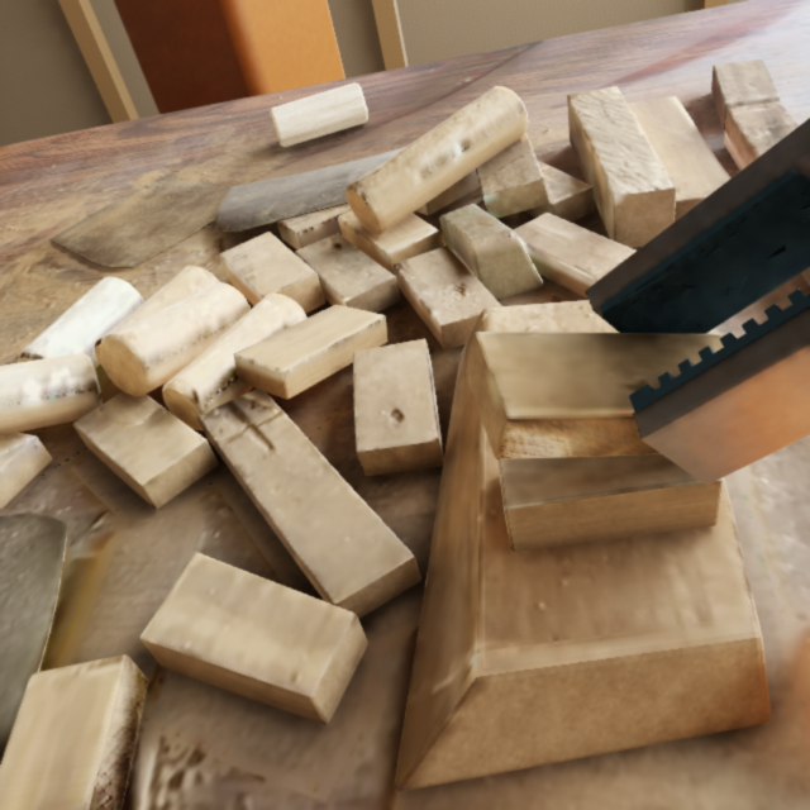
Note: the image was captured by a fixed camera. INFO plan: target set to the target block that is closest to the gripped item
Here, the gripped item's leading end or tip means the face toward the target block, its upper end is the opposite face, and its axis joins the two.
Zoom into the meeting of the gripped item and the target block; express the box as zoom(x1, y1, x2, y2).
zoom(380, 240, 810, 670)
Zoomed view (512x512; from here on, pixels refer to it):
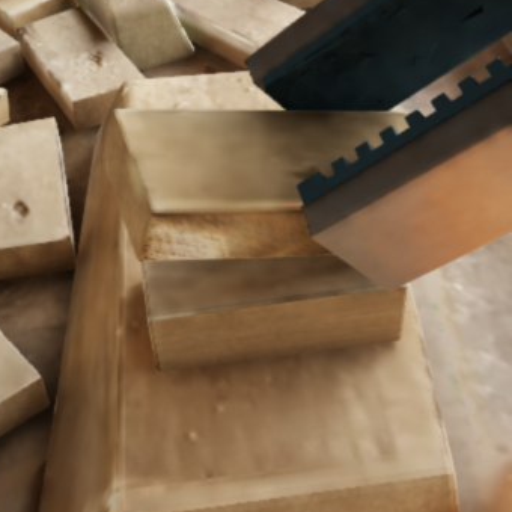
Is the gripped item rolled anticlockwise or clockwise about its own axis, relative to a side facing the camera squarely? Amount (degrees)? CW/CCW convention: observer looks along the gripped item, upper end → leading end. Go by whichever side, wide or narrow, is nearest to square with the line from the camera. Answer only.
Anticlockwise, 32 deg
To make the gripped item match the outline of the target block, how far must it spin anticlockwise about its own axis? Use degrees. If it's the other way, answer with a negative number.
-4
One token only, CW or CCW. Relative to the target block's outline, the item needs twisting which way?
CW
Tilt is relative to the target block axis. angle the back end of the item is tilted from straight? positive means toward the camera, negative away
+5°
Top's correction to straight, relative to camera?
5° away from the camera.
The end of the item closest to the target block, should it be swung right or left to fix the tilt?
It should be swung right.
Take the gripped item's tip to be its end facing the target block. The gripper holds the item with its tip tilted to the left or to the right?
The tip is tilted to the left.
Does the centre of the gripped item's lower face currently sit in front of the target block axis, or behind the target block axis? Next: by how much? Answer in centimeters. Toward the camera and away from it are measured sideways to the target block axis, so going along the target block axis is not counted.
Behind, 0.05 cm
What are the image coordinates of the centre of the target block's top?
(262, 252)
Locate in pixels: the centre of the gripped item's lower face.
(262, 207)
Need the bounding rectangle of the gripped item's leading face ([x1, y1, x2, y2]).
[105, 158, 420, 262]
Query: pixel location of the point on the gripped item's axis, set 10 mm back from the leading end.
(280, 167)
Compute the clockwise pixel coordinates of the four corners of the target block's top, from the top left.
(132, 223), (368, 187), (413, 285), (146, 322)
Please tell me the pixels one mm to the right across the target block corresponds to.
5.8
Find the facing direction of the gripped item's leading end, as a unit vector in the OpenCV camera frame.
[-0.10, 0.66, 0.75]
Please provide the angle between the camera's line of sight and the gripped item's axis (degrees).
45 deg
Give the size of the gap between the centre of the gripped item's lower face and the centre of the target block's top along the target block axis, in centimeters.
1.06 cm
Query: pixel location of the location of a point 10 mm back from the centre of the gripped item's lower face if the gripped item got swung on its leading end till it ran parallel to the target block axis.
(261, 162)
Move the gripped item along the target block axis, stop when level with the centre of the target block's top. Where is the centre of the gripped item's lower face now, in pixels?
(264, 250)
